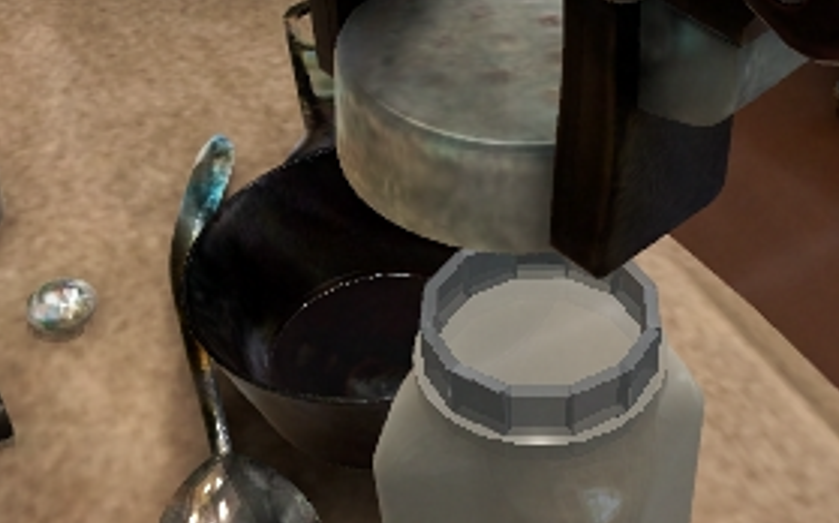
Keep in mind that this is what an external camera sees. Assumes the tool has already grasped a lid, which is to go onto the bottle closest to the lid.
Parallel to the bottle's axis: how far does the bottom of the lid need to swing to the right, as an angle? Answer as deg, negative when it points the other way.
6

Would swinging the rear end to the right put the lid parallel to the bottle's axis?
no

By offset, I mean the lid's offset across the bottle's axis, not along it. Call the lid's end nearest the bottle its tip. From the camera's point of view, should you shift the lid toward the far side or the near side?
The far side

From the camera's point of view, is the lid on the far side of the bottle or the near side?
The near side

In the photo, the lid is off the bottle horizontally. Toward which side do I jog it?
The right side

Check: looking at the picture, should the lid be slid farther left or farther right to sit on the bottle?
Farther right
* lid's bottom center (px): [501, 151]
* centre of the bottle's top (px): [539, 306]
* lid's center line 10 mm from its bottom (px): [506, 84]
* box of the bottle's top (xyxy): [419, 229, 661, 395]
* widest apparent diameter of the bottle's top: 242 px
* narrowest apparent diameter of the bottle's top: 166 px
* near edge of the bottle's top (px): [542, 397]
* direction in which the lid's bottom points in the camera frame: [-0.05, 0.75, 0.66]
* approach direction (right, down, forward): [0.04, 0.76, 0.65]
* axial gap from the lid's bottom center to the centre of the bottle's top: 33 mm
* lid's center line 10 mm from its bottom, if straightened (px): [498, 83]
